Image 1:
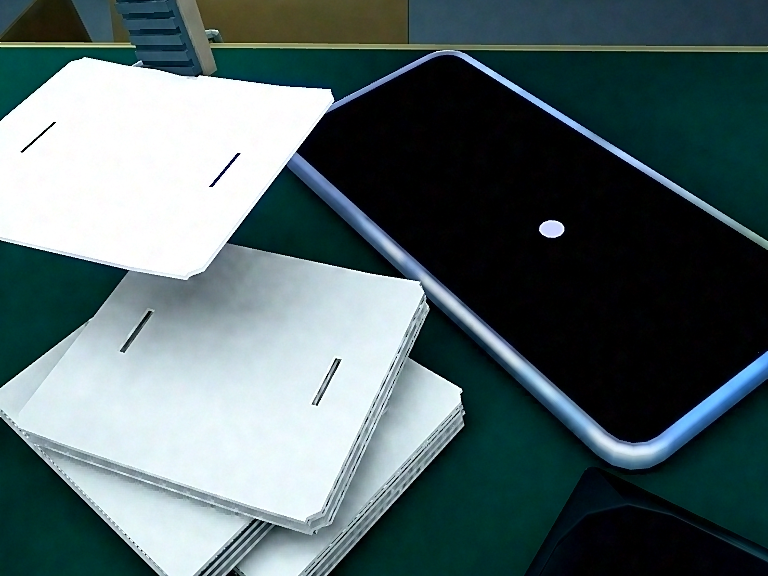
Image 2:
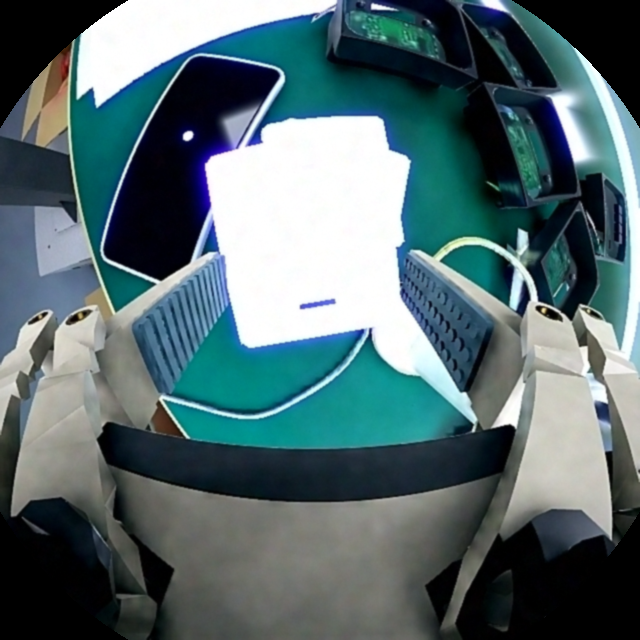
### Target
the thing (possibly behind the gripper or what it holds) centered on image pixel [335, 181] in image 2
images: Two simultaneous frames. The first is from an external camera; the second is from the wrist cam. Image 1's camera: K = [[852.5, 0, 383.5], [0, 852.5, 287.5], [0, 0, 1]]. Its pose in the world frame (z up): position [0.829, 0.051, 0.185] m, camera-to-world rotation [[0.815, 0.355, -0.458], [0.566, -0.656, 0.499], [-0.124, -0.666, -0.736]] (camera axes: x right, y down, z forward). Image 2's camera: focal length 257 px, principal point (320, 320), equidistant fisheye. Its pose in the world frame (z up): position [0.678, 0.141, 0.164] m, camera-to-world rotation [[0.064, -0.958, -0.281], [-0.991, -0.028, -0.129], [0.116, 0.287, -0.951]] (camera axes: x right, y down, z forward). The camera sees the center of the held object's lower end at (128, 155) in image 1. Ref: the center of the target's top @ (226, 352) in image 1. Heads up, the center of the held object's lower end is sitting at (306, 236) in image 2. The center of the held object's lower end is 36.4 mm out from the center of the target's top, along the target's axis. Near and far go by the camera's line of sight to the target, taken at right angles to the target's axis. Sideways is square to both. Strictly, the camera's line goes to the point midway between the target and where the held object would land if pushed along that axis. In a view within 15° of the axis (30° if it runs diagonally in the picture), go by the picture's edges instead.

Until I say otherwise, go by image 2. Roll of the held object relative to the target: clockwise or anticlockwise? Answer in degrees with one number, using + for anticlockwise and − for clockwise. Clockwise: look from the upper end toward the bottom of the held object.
0
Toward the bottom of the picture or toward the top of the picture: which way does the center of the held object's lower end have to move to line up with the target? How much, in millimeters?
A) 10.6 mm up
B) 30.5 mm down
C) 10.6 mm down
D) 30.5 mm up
D
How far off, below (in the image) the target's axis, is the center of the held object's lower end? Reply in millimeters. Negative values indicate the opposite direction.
30.5
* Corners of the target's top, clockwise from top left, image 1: (162, 226), (431, 283), (315, 527), (8, 426)
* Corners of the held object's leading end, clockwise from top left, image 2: (207, 174), (378, 145), (400, 305), (239, 333)
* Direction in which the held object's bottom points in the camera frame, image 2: [-0.06, -0.30, 0.95]
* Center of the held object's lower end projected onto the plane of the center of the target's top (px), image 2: (301, 238)
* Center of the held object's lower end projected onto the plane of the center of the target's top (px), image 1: (176, 264)
